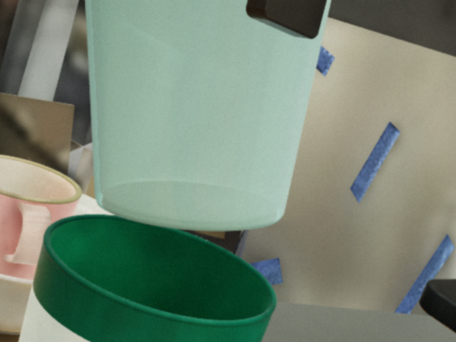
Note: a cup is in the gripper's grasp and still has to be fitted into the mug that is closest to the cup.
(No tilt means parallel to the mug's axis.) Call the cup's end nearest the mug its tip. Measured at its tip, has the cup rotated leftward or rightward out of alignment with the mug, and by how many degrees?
Rightward, 13°
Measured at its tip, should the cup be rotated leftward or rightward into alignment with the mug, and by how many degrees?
Leftward, 13°
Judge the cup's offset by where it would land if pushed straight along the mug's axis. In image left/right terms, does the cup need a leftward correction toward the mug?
Yes
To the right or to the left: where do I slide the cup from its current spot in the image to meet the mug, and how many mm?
To the left, 2.5 mm
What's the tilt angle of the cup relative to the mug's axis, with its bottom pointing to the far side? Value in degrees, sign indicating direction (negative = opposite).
-3
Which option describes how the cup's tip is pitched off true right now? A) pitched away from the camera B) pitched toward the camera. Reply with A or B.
B
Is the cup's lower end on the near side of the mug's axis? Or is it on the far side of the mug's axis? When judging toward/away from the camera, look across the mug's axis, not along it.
Far side
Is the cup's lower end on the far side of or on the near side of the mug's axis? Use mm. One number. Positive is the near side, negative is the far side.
-7.6
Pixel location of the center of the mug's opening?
[163, 263]
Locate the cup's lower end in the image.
[190, 208]
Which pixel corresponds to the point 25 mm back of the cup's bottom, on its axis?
[196, 129]
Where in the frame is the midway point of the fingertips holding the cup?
[177, 43]
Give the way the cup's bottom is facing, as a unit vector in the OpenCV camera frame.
[-0.10, 0.97, 0.23]
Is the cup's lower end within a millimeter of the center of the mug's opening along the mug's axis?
No
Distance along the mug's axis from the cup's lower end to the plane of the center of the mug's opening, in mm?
17.4 mm
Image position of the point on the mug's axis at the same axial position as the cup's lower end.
[180, 212]
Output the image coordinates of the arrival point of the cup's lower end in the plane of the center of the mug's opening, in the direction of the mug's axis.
[174, 258]
